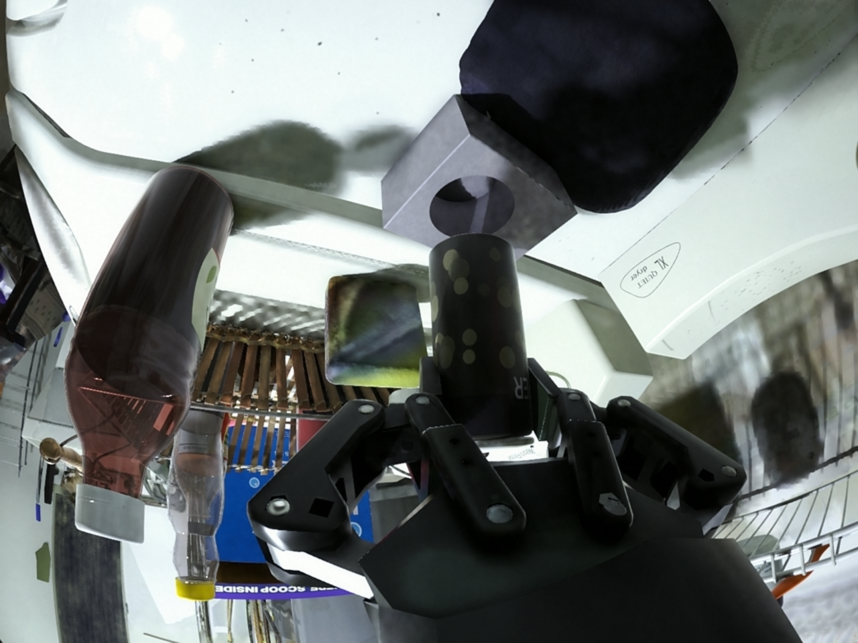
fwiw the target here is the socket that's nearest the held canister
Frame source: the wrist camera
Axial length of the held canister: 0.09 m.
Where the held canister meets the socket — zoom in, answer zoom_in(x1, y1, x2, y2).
zoom_in(300, 80, 740, 520)
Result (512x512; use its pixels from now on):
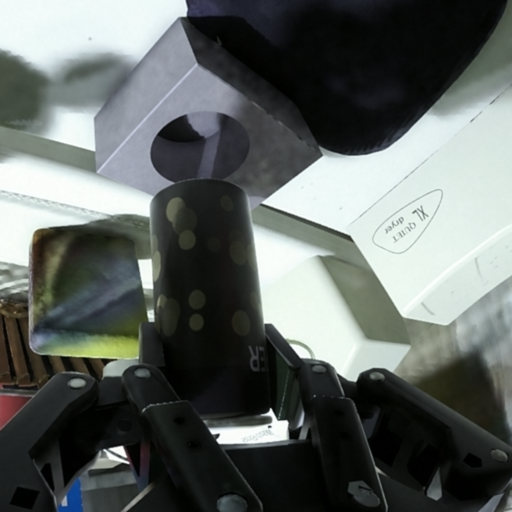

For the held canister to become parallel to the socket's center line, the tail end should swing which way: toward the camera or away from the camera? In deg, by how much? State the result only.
14 degrees toward

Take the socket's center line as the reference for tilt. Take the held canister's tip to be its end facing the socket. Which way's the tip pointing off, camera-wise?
Toward the camera.

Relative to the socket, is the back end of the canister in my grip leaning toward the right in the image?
No

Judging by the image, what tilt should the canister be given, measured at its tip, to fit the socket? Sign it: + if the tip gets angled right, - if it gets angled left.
-6°
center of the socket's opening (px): [200, 151]
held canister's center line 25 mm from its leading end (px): [204, 257]
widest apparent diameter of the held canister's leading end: 96 px
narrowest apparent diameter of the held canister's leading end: 43 px
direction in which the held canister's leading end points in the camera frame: [-0.06, -0.96, 0.28]

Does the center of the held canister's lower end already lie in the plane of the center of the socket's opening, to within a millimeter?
no
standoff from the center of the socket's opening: 0.028 m
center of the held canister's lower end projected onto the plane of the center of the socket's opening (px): [187, 154]
